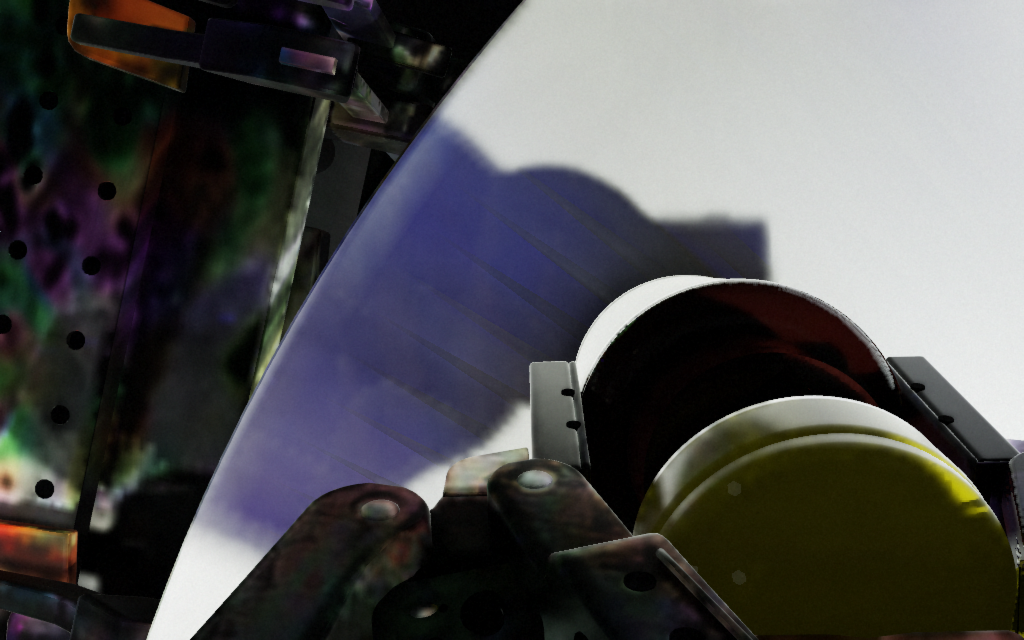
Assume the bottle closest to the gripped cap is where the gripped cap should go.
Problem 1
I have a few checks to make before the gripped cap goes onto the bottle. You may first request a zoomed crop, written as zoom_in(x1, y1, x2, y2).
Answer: zoom_in(524, 140, 1024, 640)
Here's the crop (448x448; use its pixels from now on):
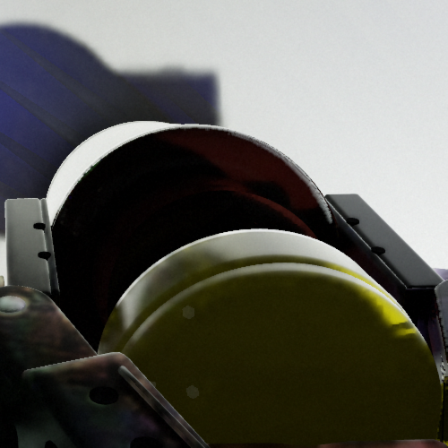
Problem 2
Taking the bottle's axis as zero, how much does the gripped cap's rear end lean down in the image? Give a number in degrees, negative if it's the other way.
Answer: +16
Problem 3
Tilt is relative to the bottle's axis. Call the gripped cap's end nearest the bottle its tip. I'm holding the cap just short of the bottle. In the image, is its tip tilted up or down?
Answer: Up
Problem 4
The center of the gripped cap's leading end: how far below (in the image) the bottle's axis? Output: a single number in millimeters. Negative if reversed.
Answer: +6.6
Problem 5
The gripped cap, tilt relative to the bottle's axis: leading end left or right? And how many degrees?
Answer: 3° left
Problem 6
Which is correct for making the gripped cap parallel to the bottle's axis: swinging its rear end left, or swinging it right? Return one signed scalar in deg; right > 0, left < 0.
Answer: -3
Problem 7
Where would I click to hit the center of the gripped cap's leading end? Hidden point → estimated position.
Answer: (245, 366)
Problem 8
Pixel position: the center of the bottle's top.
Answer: (221, 304)
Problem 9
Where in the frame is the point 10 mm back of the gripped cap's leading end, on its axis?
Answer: (266, 410)
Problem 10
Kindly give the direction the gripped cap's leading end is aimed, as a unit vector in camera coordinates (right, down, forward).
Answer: [0.00, -0.32, 0.95]
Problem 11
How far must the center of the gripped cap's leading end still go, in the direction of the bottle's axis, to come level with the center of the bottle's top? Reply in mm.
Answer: 8.5 mm
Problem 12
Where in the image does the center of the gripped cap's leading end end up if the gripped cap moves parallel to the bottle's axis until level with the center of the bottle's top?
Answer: (232, 350)
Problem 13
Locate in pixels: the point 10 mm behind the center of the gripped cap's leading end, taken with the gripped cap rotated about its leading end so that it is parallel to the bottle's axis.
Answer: (263, 388)
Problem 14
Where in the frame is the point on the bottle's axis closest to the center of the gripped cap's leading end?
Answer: (234, 317)
